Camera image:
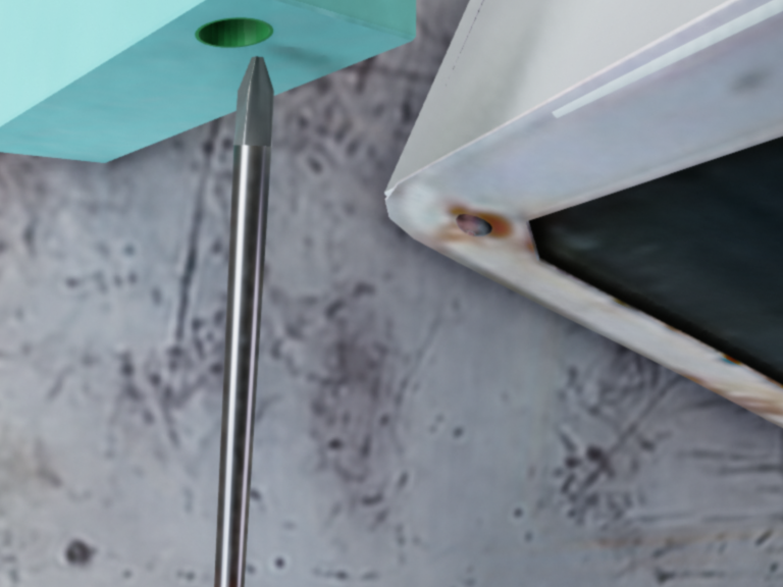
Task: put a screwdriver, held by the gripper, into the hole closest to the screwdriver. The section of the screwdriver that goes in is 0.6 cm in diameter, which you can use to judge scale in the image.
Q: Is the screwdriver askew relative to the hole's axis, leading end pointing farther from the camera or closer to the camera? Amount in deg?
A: 10.9° closer
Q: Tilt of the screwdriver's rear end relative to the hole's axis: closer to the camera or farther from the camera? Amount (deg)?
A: 10.9° farther
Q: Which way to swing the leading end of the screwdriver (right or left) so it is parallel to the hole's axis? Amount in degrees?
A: 5.0° left
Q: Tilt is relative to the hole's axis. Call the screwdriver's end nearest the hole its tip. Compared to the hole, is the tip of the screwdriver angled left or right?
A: Right.
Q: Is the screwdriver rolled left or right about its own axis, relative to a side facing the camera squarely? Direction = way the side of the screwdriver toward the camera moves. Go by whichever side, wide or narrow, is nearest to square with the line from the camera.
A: Right
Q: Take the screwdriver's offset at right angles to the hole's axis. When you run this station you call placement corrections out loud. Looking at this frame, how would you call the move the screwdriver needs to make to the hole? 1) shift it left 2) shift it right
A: 1
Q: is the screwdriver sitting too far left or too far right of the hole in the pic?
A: too far right
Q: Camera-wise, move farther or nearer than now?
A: Nearer
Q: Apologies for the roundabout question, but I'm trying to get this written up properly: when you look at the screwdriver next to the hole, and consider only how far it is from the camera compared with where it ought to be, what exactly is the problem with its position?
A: It's too far from the camera
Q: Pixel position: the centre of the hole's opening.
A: [234, 33]
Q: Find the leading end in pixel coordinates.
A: [257, 56]
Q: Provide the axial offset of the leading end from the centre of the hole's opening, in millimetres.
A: 2
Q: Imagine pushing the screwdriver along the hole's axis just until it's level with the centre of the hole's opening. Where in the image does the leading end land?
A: [257, 40]
